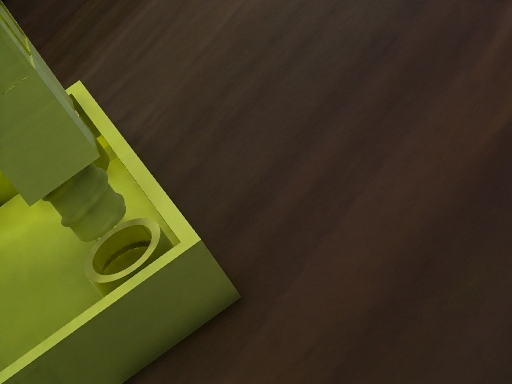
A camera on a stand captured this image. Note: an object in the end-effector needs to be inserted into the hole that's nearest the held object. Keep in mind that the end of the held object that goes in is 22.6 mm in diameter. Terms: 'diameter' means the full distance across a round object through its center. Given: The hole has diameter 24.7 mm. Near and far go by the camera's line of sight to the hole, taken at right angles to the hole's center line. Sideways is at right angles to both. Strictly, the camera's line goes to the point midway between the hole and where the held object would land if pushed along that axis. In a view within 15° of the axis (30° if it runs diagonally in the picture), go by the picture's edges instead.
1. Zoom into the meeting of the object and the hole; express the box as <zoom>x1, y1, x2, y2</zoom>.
<zoom>0, 30, 300, 330</zoom>
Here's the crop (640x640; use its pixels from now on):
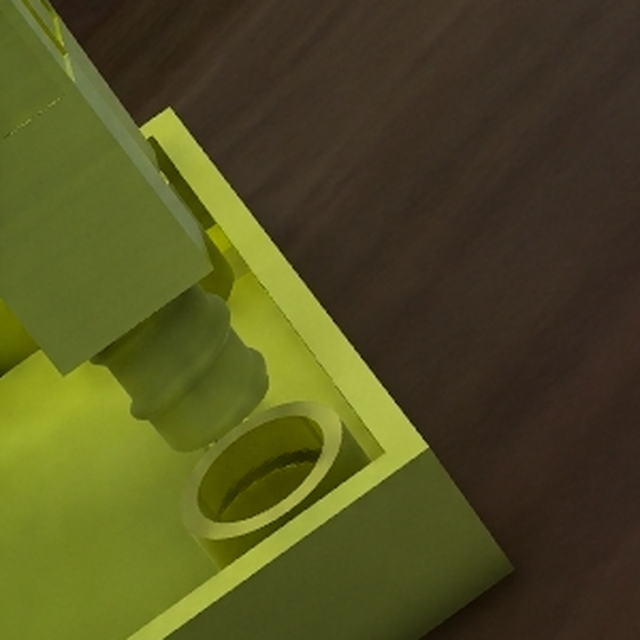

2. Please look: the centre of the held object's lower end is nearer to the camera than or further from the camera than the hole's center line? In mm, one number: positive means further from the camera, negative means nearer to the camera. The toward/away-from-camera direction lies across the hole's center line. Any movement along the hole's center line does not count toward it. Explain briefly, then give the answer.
Bottom at (222, 414), hole at (260, 468)
Gap along the axis ≈ 12.5 mm
Pushed straight in, it lands at (260, 465)
Its miss has a component of 2.1 px further from the camera
Scale that way ≈ 3.09 px/mm
Offset = 2.1 / 3.09 = 0.7 mm
So: 0.7

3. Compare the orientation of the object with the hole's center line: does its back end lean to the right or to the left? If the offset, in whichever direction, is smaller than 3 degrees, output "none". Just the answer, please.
none

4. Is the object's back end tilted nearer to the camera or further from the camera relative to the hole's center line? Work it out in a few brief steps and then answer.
If it were straight, the object would be seen about 60° from end-on
It's seen about 72° from end-on
Its back end leans 72 - 60 = 12° further from the camera, so its bottom points nearer to the camera
So: Further

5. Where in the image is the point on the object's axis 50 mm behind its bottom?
(42, 181)

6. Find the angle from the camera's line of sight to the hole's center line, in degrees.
58 degrees
